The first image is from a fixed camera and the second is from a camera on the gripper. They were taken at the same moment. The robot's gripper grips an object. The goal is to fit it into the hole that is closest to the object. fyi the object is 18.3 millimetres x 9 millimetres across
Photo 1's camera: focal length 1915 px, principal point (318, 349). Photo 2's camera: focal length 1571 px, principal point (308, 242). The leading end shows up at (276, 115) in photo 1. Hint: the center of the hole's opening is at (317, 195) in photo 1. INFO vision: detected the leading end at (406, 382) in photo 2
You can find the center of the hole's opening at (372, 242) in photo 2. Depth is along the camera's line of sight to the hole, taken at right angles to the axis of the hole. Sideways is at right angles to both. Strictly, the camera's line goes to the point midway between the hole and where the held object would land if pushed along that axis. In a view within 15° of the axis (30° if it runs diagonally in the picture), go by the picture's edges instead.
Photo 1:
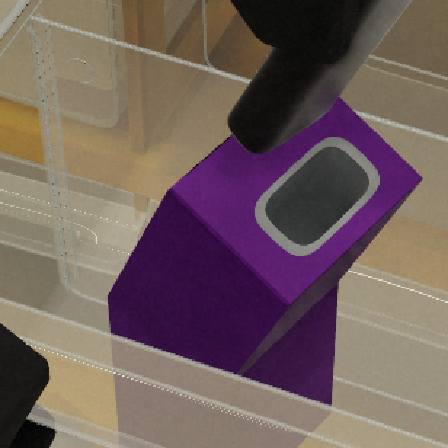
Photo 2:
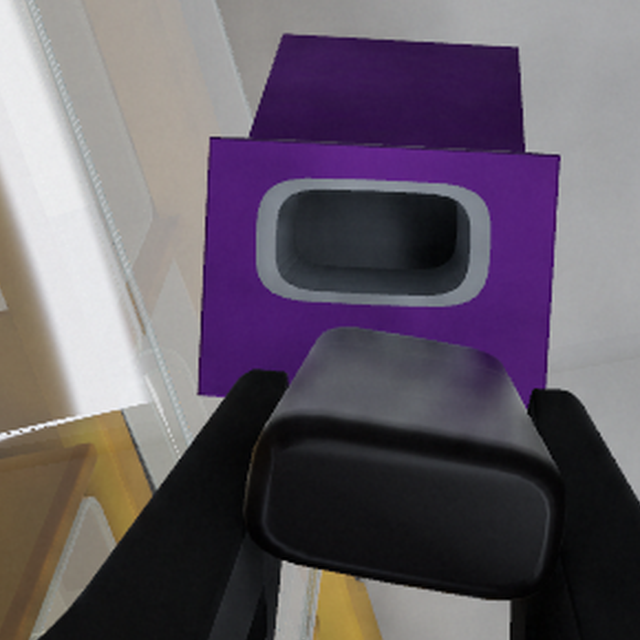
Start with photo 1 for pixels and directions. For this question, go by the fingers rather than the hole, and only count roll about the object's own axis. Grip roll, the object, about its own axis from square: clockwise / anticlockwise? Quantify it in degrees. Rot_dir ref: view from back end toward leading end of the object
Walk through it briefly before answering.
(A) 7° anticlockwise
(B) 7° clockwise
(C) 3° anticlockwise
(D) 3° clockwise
Across its leading end, its midline runs from (258, 93) to (294, 137)
Square in the fingers, that would run from (256, 94) to (297, 136)
So it's rolled about 7° clockwise
So: B
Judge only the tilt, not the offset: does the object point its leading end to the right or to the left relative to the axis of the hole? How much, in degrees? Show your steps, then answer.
Leading end at (276, 115)
10 mm back along its center line: (298, 84)
If it were straight, that would be at (296, 83)
The difference has a component of 2.0 px to the right
At about 6.65 px/mm, that's 2.0 / 6.65 = 0.3 mm
Its back end leans asin(0.3 / 10) = 2° that way, so its leading end points to the left
So: 2° left
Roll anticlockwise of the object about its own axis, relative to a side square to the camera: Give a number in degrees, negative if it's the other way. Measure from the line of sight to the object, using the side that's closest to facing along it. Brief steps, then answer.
Across its leading end, its midline runs from (258, 93) to (294, 137)
Square to the camera, that would run from (253, 98) to (300, 132)
So it's rolled about 19° clockwise
So: -19
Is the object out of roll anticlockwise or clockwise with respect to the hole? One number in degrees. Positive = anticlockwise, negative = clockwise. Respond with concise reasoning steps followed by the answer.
Across its leading end, its midline runs from (258, 93) to (294, 137)
Matched to the hole, that would run from (256, 95) to (297, 136)
So it's rolled about 7° clockwise
So: -7
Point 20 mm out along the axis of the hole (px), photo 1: (359, 137)
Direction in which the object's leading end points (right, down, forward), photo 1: [-0.35, 0.36, 0.87]
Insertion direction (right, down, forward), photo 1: [-0.32, 0.37, 0.87]
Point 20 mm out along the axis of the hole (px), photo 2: (369, 257)
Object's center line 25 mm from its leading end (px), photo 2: (405, 422)
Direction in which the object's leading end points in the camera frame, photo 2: [0.06, -0.04, 1.00]
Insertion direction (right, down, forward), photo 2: [0.05, -0.06, 1.00]
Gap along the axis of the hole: 14.4 mm
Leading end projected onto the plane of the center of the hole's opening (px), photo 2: (405, 361)
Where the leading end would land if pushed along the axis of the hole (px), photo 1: (249, 158)
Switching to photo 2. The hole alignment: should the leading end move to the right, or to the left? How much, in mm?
3.4 mm left
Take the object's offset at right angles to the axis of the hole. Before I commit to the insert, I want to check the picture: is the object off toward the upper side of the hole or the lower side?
It's off toward the lower side in the picture.
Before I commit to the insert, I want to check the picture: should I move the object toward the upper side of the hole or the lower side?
Move it toward the upper side in the picture.
